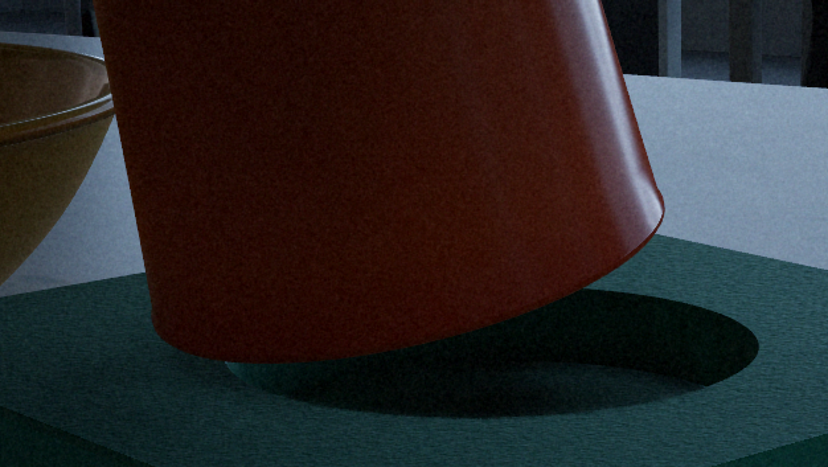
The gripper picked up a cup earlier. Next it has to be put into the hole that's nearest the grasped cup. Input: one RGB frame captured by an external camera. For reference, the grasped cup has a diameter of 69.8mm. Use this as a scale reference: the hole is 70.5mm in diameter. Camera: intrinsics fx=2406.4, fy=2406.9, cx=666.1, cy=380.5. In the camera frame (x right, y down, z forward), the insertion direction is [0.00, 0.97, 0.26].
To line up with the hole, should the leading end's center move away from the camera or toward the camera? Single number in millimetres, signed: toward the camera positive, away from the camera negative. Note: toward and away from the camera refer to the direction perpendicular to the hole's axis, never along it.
6.8
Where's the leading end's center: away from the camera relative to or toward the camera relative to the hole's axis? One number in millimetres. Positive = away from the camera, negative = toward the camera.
6.8
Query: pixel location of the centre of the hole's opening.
(493, 344)
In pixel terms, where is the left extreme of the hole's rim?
(225, 351)
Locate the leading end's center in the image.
(410, 262)
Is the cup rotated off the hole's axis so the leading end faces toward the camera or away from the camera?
away
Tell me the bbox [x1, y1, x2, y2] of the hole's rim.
[225, 286, 758, 417]
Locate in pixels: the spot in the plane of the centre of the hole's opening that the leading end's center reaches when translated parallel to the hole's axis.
(413, 334)
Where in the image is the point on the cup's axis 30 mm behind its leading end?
(358, 47)
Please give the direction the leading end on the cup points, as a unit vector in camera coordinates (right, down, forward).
[0.19, 0.91, 0.36]
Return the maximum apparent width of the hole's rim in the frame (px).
533 px
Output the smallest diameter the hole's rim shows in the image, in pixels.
131 px
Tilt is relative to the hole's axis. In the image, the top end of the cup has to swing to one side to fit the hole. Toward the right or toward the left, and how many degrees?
Toward the right, 11°
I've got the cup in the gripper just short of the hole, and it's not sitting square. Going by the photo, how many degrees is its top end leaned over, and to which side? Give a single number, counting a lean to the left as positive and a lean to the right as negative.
11°
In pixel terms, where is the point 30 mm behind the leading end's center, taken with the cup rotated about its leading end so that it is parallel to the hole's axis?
(404, 38)
